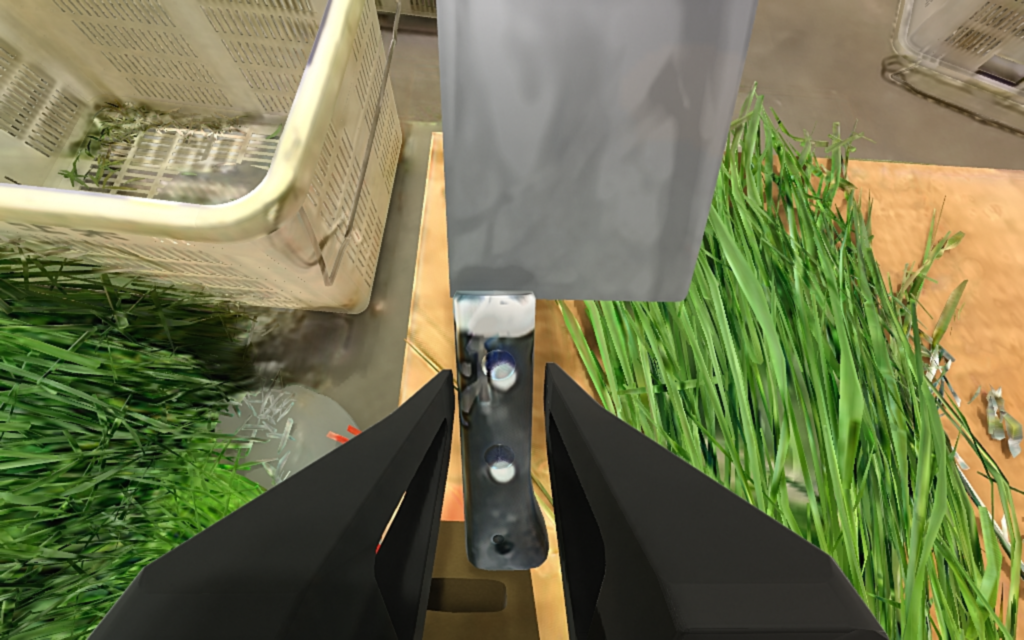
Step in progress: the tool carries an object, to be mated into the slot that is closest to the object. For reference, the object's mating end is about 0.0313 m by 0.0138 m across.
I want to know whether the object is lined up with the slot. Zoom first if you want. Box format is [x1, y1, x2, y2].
[330, 260, 710, 640]
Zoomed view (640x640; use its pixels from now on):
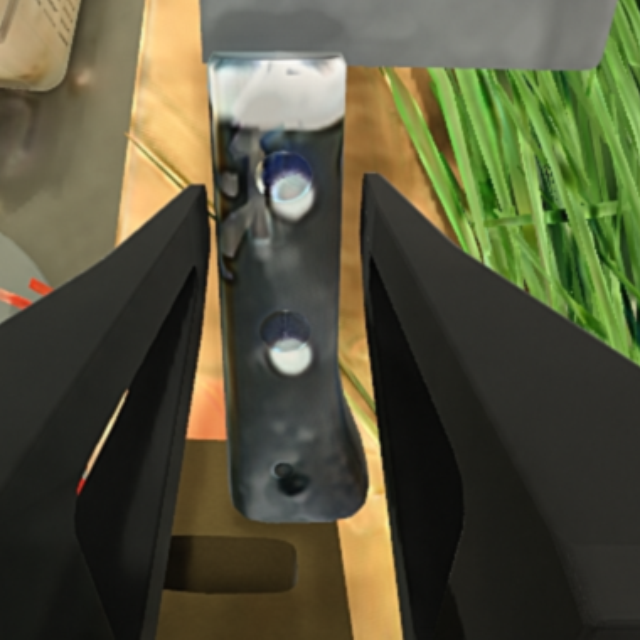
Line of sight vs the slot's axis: 47°
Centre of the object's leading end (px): [289, 506]
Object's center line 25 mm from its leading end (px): [299, 419]
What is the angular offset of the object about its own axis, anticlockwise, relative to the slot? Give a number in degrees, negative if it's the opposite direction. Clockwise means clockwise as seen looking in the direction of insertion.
-1
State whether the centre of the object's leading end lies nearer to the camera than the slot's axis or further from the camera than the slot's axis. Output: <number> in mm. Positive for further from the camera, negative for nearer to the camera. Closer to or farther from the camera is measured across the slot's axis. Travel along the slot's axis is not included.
-0.6
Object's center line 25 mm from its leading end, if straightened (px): [298, 398]
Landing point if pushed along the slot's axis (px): [283, 569]
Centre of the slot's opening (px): [224, 563]
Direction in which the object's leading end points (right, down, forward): [-0.10, 0.94, 0.33]
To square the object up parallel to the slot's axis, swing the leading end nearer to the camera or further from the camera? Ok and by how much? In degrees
Nearer, 14°
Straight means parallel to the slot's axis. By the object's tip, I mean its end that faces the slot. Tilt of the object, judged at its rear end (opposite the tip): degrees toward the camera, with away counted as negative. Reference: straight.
14°
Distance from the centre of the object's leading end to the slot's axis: 13.1 mm
